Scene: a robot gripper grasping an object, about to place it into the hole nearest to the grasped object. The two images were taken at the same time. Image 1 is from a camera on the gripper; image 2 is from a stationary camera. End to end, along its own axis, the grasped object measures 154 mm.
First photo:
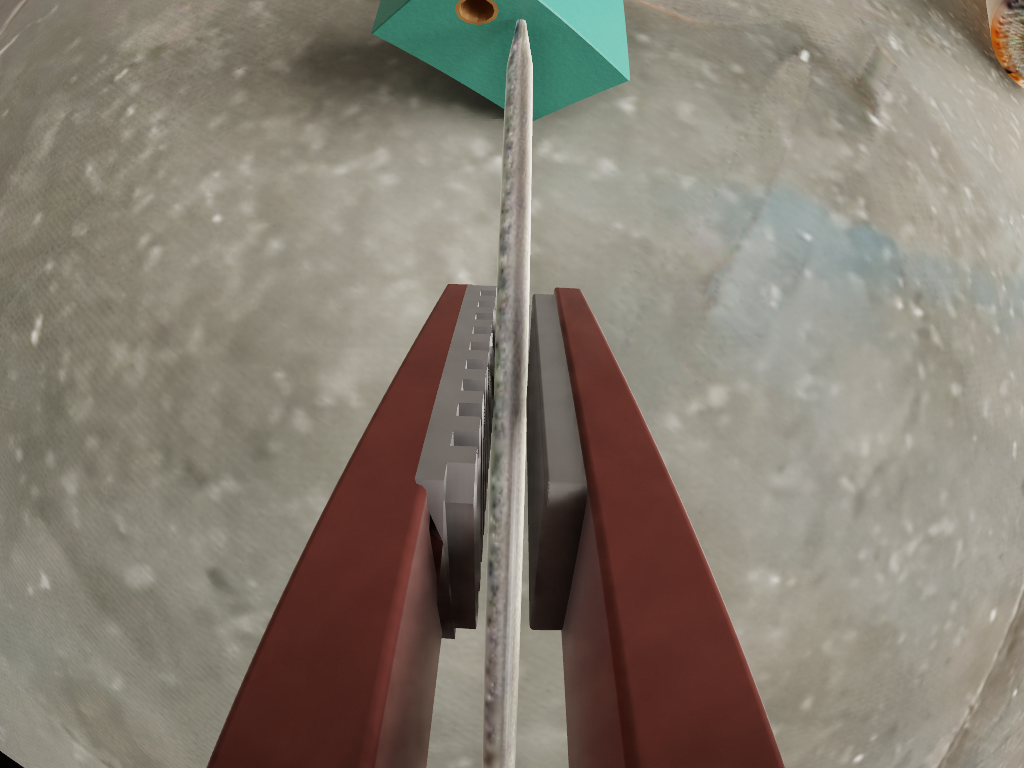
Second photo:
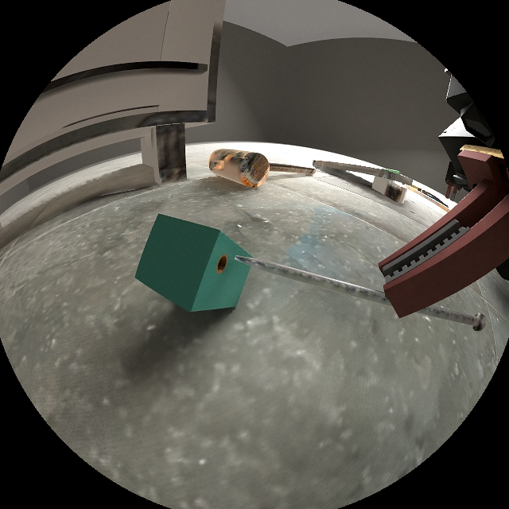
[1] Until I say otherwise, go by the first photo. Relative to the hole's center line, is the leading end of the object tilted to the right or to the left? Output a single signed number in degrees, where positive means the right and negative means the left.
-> -1.2

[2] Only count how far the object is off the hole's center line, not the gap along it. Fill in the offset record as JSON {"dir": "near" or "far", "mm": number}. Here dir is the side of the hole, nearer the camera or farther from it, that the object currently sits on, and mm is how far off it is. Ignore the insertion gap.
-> {"dir": "far", "mm": 1.3}

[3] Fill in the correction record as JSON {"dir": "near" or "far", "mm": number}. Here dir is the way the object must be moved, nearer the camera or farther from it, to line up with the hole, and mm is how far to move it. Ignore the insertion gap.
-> {"dir": "near", "mm": 1.3}

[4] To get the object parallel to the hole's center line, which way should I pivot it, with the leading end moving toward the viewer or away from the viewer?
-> Toward

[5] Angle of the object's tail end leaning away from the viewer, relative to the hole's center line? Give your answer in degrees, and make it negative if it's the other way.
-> -2.0
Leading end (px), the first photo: (521, 22)
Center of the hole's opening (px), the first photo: (476, 10)
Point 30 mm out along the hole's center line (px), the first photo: (462, 116)
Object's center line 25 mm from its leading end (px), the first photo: (518, 107)
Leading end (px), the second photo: (235, 257)
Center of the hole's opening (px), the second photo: (222, 264)
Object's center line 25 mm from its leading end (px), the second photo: (285, 271)
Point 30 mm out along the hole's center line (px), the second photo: (287, 287)
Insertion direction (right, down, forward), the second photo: [-0.91, -0.29, 0.31]
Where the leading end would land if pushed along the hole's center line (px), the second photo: (232, 256)
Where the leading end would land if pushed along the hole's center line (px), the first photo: (521, 17)
